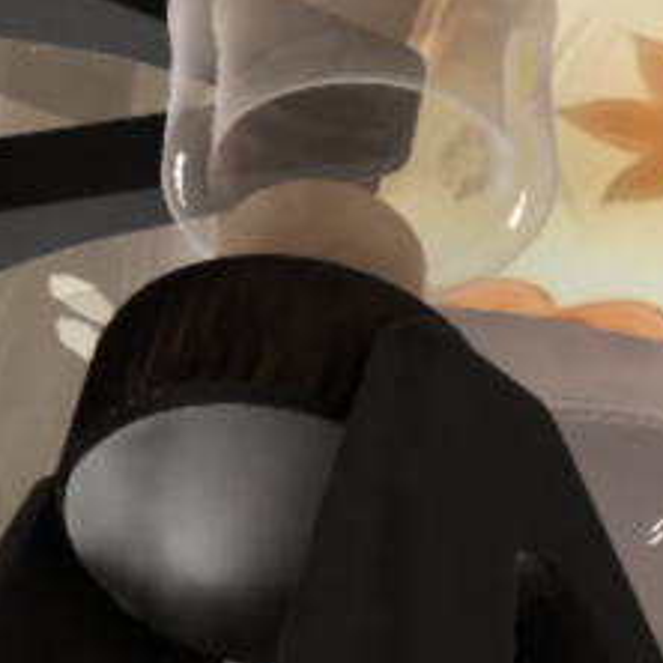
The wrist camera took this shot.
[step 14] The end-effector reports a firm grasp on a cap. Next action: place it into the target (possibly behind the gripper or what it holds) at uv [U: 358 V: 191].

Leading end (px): [323, 250]
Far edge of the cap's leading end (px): [320, 324]
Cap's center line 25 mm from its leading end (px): [271, 516]
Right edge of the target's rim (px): [511, 196]
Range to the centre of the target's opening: 15.5 cm
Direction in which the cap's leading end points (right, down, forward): [0.19, -0.61, 0.77]
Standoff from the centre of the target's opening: 0.0062 m
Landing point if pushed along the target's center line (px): [325, 188]

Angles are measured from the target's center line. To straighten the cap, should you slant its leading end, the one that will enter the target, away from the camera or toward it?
toward

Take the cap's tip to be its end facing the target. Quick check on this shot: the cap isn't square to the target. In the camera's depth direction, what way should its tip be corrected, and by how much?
Toward the camera, 6°

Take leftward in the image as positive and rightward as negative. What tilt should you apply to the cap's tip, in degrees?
6°

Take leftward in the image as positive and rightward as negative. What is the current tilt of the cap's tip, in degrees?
-6°

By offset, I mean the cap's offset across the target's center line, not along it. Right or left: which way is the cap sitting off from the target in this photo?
left

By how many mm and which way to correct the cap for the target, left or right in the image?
2.5 mm right

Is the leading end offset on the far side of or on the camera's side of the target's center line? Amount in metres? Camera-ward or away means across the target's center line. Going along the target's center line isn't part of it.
Camera's side, 0.0003 m
